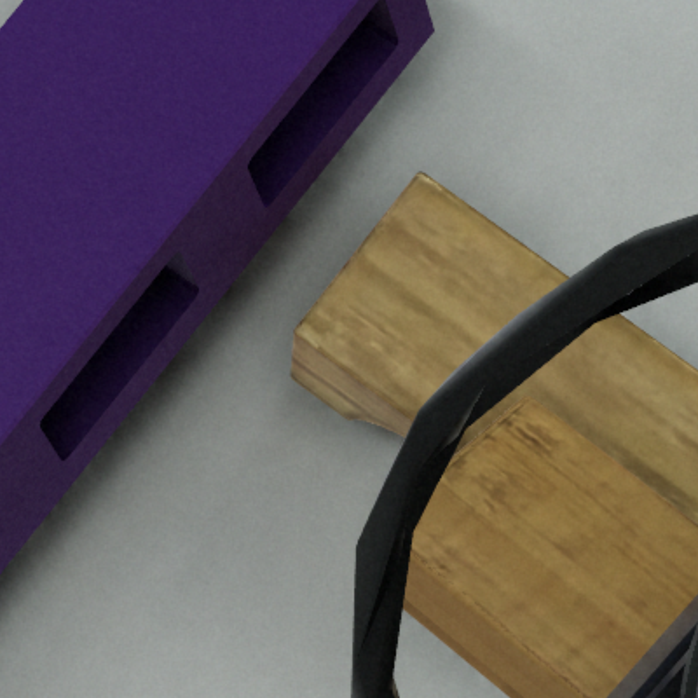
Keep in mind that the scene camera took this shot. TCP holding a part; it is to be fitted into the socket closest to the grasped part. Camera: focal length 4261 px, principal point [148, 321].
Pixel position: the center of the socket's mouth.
[120, 356]

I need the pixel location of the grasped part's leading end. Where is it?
[450, 488]

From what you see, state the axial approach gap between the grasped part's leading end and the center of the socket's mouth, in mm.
47.1

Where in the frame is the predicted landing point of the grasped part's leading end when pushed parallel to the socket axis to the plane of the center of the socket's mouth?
[175, 296]

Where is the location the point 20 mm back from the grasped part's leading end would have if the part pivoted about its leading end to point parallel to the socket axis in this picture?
[571, 572]

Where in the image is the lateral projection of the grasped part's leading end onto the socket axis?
[395, 551]

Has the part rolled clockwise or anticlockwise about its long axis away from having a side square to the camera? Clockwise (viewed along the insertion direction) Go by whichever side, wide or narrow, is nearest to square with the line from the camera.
Clockwise

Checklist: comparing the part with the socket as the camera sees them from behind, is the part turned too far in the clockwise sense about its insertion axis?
Yes

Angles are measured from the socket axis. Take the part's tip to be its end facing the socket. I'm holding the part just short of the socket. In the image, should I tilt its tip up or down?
Down

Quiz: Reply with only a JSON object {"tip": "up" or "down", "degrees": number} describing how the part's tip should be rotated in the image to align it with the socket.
{"tip": "down", "degrees": 4}

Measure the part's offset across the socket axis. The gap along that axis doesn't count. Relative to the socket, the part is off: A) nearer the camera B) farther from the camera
B

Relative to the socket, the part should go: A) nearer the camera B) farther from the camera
A

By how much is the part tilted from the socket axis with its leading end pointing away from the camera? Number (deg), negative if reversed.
7

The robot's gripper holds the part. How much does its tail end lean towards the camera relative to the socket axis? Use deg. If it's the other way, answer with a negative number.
7

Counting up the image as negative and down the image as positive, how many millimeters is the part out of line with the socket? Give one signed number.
-10.9 mm

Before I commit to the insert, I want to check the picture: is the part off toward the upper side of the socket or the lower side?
It's off toward the upper side in the picture.
